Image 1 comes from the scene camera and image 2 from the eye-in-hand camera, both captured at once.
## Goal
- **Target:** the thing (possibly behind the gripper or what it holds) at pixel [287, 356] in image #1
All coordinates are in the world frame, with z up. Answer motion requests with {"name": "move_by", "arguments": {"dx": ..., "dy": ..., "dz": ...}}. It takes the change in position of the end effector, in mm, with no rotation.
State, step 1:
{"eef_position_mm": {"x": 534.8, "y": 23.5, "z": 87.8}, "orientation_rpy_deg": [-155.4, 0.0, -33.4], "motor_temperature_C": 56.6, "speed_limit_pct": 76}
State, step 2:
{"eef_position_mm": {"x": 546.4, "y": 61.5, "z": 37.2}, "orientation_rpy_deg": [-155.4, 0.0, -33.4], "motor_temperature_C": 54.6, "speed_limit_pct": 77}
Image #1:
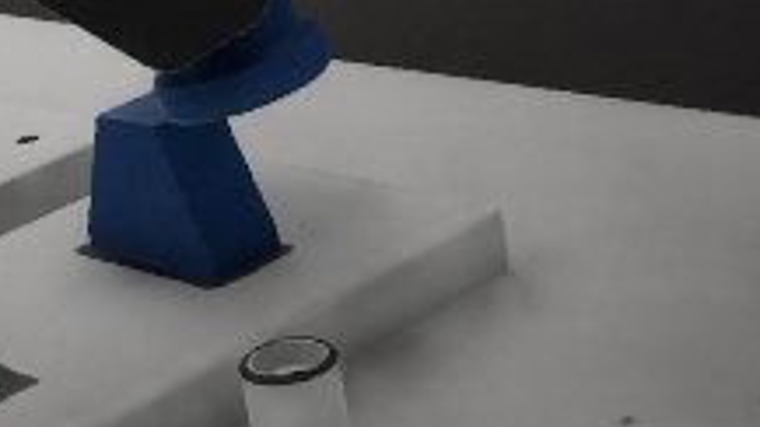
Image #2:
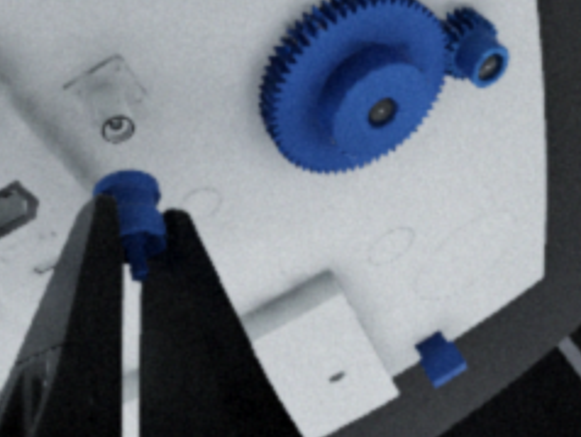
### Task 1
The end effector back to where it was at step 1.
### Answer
{"name": "move_by", "arguments": {"dx": -11.6, "dy": -38.0, "dz": 50.6}}
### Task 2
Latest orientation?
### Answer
[-155.4, 0.0, -33.4]
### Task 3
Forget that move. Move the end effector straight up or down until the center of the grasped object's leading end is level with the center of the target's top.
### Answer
{"name": "move_by", "arguments": {"dx": 0.0, "dy": 0.0, "dz": -22.8}}
